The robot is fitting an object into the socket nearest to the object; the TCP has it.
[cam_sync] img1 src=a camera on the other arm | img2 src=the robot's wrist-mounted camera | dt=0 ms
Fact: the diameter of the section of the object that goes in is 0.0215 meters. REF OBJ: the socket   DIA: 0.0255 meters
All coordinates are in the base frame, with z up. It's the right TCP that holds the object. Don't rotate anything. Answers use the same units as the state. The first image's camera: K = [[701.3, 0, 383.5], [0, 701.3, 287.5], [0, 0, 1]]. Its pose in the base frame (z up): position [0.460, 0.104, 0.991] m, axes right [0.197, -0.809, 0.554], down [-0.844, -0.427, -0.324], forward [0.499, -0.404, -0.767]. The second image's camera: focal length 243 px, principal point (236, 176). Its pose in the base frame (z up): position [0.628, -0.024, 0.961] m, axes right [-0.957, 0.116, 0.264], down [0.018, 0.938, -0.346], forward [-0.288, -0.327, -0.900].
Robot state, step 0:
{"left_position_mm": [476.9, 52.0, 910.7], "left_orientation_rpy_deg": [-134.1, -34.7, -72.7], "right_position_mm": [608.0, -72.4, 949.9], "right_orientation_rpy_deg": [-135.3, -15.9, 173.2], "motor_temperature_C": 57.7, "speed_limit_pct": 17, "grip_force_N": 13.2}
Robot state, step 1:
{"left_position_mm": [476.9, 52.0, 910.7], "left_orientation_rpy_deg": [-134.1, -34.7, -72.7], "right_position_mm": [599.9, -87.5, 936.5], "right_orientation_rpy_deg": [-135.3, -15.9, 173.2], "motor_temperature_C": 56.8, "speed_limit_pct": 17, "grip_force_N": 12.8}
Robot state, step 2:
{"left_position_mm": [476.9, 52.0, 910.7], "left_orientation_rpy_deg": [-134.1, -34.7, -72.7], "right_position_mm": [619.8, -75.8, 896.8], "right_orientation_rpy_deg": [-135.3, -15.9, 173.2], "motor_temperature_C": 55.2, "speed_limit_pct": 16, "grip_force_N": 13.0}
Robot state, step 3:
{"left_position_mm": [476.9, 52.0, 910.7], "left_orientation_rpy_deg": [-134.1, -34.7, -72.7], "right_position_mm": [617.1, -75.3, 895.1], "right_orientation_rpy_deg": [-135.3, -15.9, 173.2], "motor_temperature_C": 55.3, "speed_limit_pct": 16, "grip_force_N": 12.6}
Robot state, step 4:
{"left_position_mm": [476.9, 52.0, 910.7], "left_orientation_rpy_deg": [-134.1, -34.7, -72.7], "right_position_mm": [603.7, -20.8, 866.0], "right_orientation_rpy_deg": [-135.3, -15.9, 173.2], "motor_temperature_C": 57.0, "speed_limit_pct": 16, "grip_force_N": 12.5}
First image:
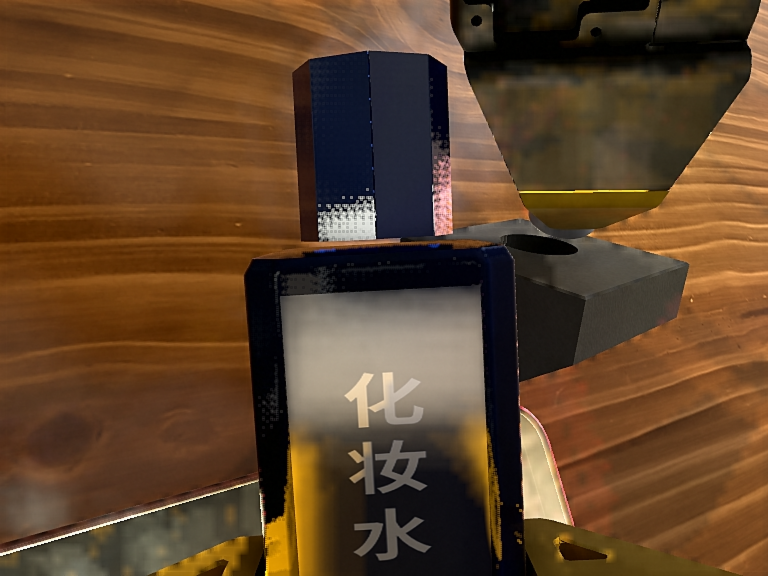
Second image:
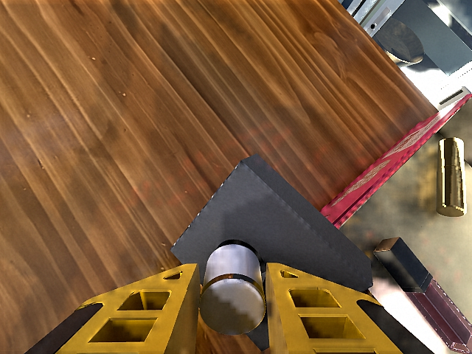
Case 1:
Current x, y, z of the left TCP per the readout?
[476.9, 52.0, 910.7]
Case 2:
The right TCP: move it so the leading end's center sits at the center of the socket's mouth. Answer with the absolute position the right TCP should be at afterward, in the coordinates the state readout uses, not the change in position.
[598.4, -20.9, 856.0]
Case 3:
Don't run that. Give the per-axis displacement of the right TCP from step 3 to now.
[-13.4, 54.5, -29.1]
